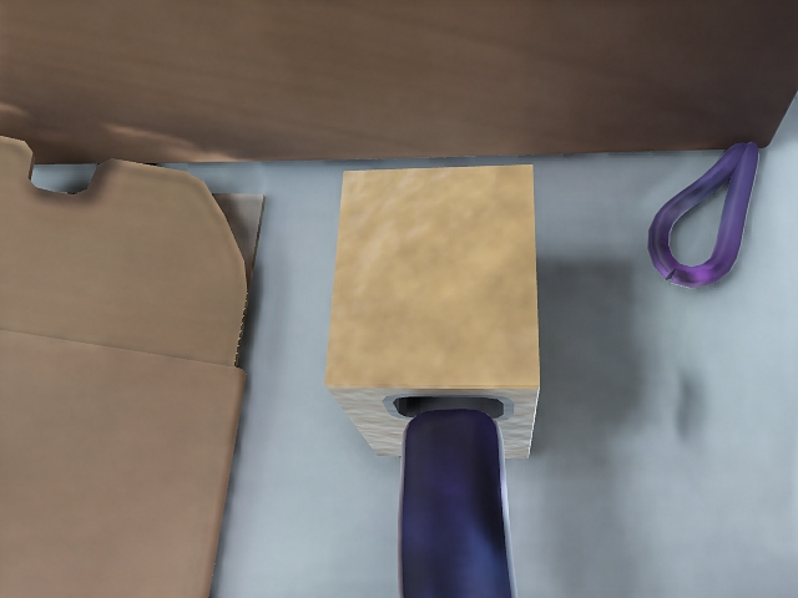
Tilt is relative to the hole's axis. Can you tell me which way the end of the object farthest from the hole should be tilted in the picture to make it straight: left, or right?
Left

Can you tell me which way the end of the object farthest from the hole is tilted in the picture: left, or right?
Right

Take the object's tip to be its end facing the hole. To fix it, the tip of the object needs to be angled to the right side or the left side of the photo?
It needs to be angled to the right side.

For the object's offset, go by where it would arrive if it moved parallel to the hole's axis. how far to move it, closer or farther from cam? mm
farther, 3 mm

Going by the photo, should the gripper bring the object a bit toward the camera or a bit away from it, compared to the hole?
A bit away from the camera, 3 mm.

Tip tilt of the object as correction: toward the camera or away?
As correction, the tip should be tilted 7° toward the camera.

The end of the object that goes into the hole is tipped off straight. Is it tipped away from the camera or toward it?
away
